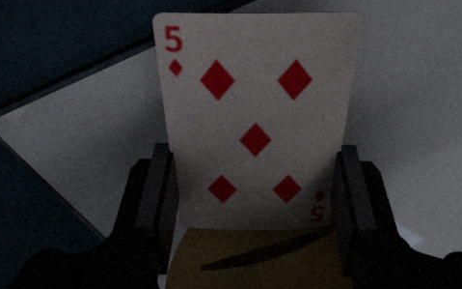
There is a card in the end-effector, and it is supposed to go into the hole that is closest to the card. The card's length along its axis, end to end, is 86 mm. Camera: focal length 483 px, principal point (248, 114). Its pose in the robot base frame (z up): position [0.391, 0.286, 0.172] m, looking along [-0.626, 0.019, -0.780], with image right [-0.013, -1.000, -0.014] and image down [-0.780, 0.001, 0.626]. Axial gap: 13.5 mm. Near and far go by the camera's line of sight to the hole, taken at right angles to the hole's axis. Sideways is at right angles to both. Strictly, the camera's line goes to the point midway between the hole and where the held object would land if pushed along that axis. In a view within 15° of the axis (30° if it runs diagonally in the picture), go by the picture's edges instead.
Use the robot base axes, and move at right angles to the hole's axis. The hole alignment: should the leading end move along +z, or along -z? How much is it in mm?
1.7 mm +z

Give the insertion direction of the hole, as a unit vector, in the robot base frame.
[-0.90, -0.43, 0.00]

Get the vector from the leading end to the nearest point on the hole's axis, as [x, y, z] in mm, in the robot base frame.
[-0.2, 0.4, 1.7]

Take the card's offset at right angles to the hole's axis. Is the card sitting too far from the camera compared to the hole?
Yes

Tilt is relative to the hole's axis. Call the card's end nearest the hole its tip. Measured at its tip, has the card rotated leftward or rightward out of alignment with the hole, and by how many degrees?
Leftward, 23°

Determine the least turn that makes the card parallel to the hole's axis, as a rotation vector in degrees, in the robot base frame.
[1, -1, 26]
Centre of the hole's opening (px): (268, 252)
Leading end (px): (254, 228)
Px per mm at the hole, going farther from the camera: 2.0
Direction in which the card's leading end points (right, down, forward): [0.00, 0.79, 0.61]
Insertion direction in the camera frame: [0.44, 0.70, 0.56]
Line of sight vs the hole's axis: 42°
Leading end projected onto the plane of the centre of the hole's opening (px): (269, 248)
